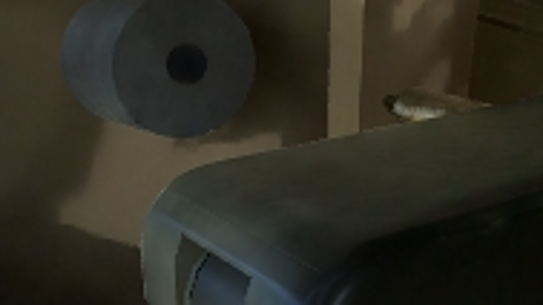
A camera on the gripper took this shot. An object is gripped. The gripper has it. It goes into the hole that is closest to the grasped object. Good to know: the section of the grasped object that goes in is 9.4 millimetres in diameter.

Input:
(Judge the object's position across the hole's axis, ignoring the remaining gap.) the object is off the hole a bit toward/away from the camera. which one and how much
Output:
away, 5.6 mm
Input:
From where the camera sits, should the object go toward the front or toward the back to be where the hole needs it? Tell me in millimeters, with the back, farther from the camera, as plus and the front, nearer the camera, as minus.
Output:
-5.6 mm
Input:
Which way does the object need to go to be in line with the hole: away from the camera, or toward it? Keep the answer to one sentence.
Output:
It needs to go toward the camera.
